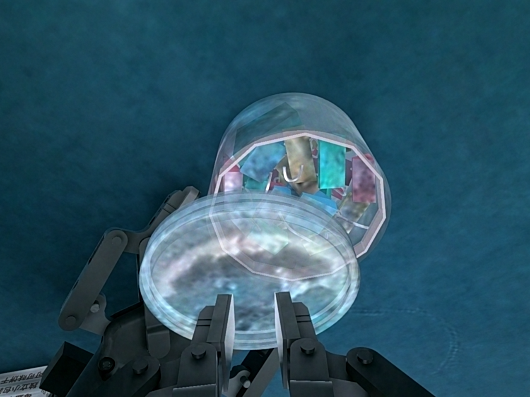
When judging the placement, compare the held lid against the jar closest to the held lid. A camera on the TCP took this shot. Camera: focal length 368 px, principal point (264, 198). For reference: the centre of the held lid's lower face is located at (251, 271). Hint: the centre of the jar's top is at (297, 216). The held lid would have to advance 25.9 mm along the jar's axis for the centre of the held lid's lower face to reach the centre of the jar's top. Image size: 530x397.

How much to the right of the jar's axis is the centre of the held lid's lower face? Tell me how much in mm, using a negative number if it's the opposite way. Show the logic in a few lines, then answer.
Leading end at (251, 271), jar at (297, 216)
Gap along the axis ≈ 25.9 mm
Pushed straight on, it lands at (252, 239)
Its miss has a component of 47.1 px left
Scale that way ≈ 1.85 px/mm
Offset = 47.1 / 1.85 = 25.5 mm
=> -25.5

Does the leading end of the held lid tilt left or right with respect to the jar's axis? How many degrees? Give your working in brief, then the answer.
Leading end at (251, 271)
10 mm back along its center line: (251, 288)
If it were straight, that would be at (250, 286)
The difference has a component of 0.4 px right
At about 2.13 px/mm, that's 0.4 / 2.13 = 0.2 mm
Its back end leans asin(0.2 / 10) = 1° that way, so its leading end points left
=> 1° left

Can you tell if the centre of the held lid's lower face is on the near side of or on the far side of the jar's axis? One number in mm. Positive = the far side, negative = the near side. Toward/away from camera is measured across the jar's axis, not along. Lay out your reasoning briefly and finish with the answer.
Leading end at (251, 271), jar at (297, 216)
Gap along the axis ≈ 25.9 mm
Pushed straight on, it lands at (252, 239)
Its miss has a component of 20.5 px to the far side
Scale that way ≈ 1.5 px/mm
Offset = 20.5 / 1.5 = 13.7 mm
=> 13.7

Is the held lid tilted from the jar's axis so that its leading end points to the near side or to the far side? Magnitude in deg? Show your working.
Leading end at (251, 271)
10 mm back along its center line: (251, 288)
If it were straight, that would be at (250, 286)
The difference has a component of 1.8 px to the far side
At about 1.55 px/mm, that's 1.8 / 1.55 = 1.2 mm
Its back end leans asin(1.2 / 10) = 7° that way, so its leading end points to the near side
=> 7° to the near side

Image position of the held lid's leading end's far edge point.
(257, 329)

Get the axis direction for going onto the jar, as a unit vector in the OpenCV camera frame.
[-0.01, -0.53, 0.85]

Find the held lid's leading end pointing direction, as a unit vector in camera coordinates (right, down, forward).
[-0.03, -0.62, 0.78]

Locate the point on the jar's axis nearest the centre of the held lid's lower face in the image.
(302, 247)
